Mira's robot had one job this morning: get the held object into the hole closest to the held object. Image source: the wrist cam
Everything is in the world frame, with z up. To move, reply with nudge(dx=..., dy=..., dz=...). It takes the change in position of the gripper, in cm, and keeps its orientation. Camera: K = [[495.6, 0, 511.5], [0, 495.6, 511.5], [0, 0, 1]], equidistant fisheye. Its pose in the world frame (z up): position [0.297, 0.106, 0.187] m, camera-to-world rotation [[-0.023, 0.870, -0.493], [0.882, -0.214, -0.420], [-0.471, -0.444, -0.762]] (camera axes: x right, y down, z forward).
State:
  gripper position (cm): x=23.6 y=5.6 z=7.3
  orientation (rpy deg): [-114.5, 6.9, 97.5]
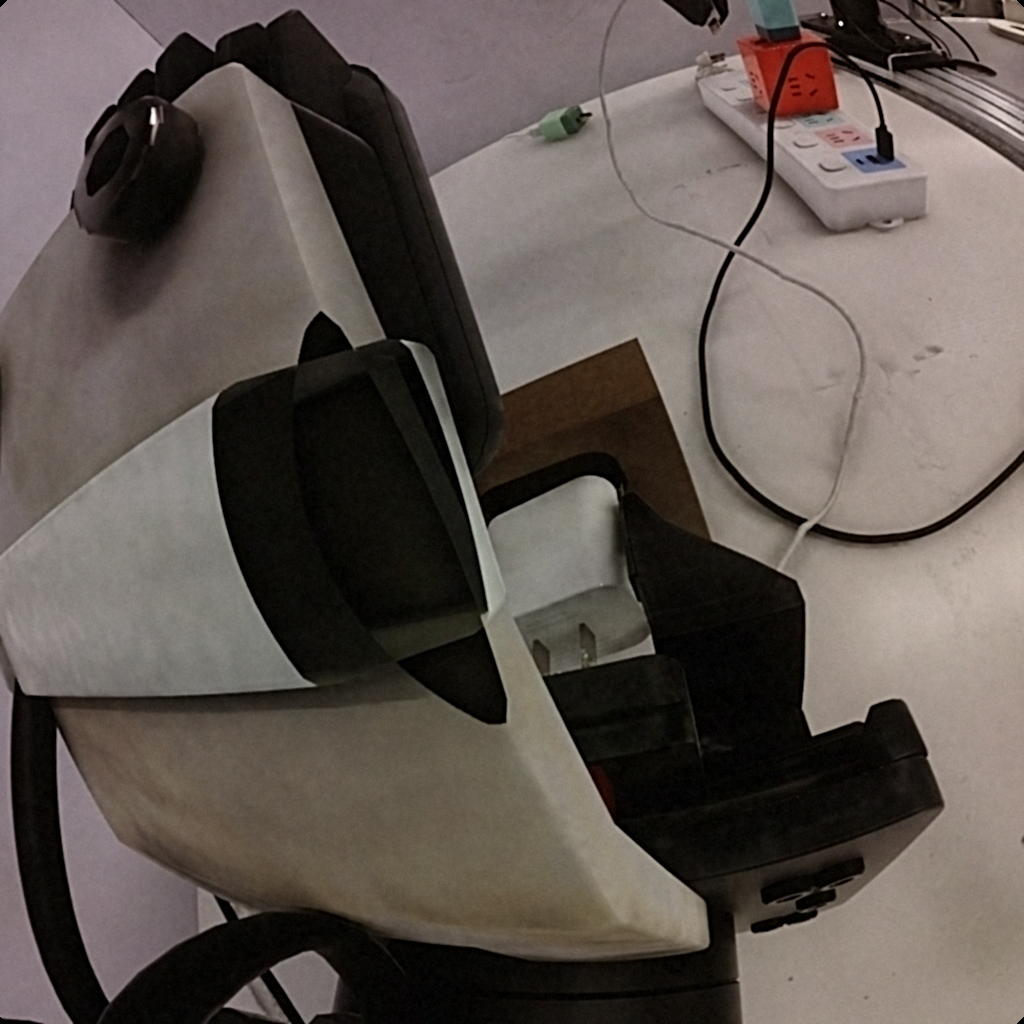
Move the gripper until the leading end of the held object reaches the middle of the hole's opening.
nudge(dx=-0.7, dy=0.2, dz=0.7)
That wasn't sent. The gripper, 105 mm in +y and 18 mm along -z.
nudge(dx=0.0, dy=10.5, dz=-1.8)
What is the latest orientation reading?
[-114.5, 6.9, 97.5]
